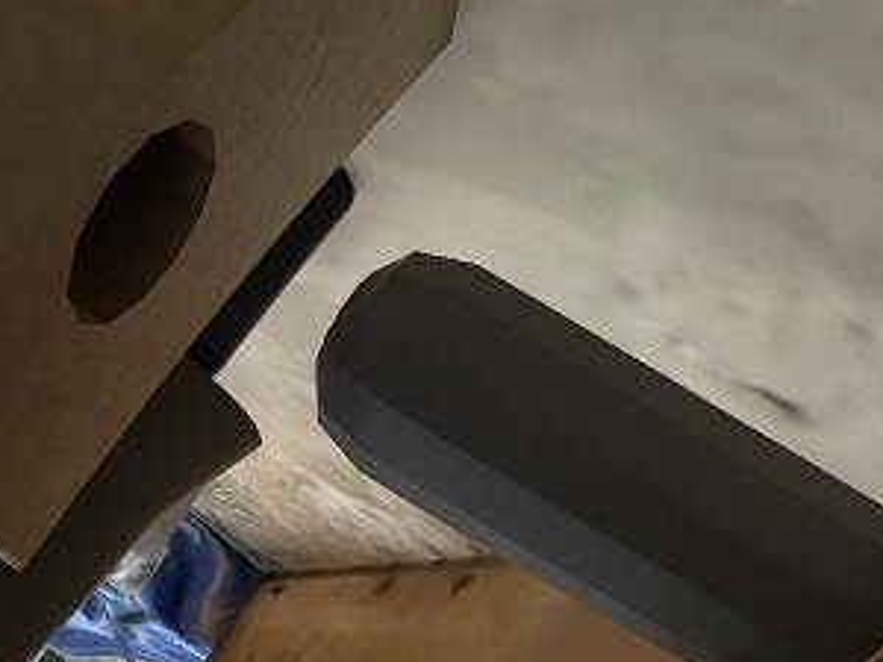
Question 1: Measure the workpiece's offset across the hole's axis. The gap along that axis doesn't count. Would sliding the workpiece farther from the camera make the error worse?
No

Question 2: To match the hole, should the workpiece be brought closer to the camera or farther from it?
Farther

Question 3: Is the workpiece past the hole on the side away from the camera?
No

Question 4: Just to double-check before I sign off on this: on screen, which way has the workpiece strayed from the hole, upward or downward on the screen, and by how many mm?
Upward, 2.6 mm

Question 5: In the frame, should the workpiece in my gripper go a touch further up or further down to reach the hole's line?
down

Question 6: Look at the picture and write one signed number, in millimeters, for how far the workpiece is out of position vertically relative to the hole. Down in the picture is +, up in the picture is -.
-2.6 mm
